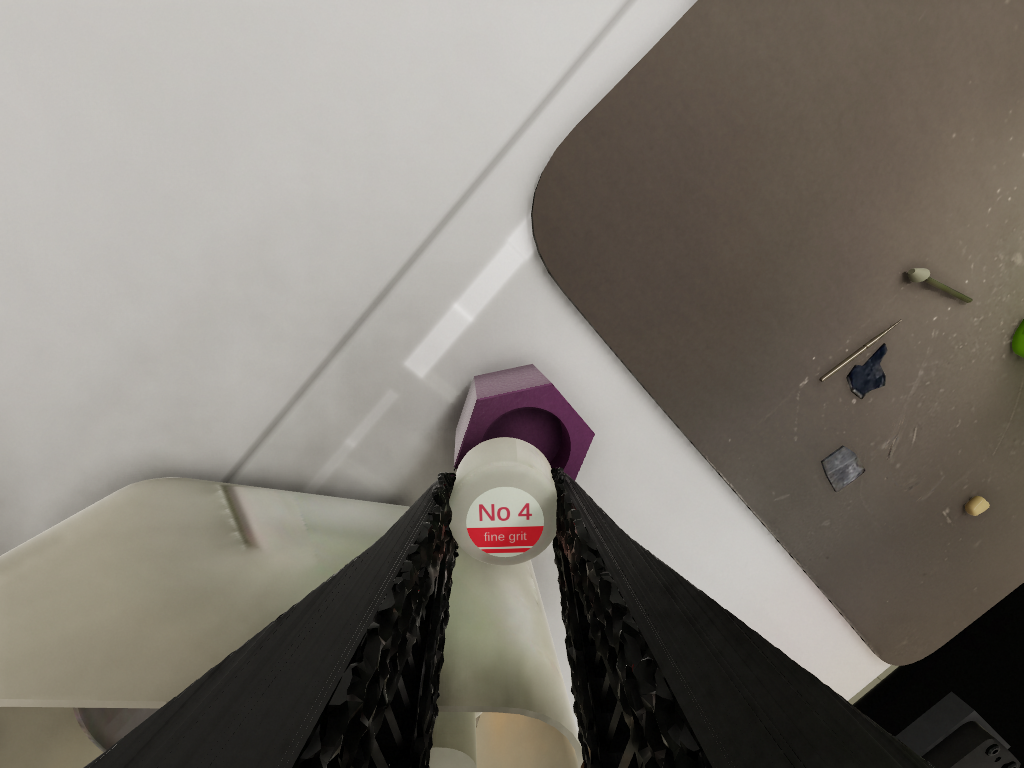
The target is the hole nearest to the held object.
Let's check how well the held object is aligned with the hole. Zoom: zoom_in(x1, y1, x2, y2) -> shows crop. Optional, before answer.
zoom_in(380, 310, 620, 550)
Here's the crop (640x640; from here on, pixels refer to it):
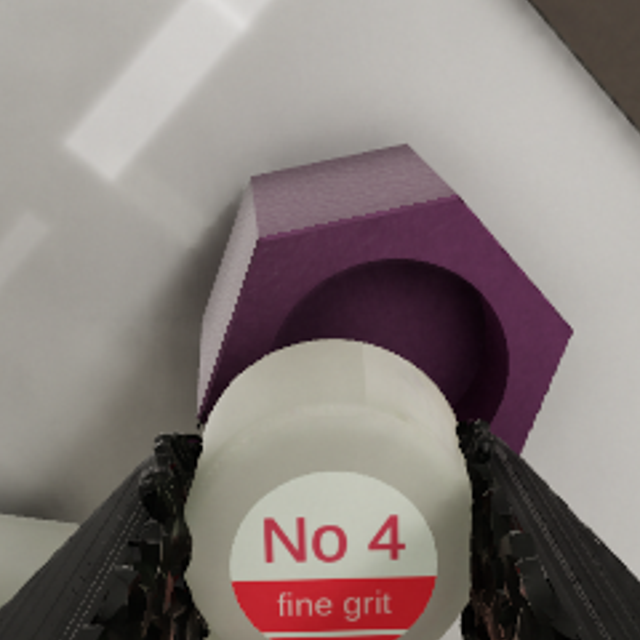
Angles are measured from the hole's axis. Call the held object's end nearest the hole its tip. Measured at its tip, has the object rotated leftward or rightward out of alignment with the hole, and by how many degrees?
Rightward, 6°
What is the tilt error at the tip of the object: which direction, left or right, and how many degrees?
Right, 6°
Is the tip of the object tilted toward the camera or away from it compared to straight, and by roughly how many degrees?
Away from the camera, 6°
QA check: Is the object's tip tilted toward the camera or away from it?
The tip is tilted 6° away from the camera.
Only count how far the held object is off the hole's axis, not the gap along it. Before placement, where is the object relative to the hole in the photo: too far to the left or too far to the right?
It's too far to the left.
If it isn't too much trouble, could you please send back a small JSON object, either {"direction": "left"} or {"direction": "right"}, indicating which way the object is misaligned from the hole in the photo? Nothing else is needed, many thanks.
{"direction": "left"}
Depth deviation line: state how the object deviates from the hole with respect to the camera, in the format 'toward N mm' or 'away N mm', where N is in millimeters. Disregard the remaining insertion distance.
away 1 mm
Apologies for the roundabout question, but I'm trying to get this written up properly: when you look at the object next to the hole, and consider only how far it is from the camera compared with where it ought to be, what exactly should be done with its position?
Move it closer to the camera
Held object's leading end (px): (332, 463)
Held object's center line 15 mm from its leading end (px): (332, 537)
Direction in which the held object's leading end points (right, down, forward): [-0.02, -0.19, 0.98]
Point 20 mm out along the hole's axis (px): (422, 457)
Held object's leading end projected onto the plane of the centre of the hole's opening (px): (319, 404)
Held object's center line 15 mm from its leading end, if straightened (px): (350, 545)
